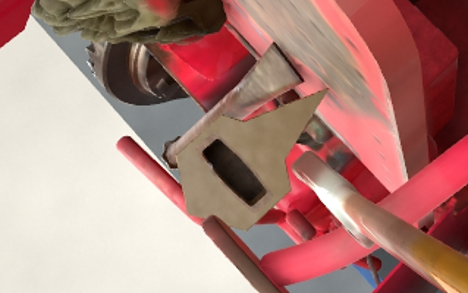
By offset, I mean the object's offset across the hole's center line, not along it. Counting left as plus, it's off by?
-26.0 mm

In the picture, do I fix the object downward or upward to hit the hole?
Fix it downward in the picture.

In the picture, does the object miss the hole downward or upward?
It misses upward in the picture.

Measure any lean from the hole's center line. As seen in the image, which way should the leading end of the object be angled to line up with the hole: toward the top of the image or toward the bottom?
bottom

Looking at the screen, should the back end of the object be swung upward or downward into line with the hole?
upward

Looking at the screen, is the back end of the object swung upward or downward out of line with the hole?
downward

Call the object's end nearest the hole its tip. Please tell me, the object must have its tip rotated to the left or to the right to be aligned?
To the right.

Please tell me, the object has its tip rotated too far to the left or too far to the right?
Too far to the left.

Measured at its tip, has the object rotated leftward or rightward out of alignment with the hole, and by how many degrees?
Leftward, 5°
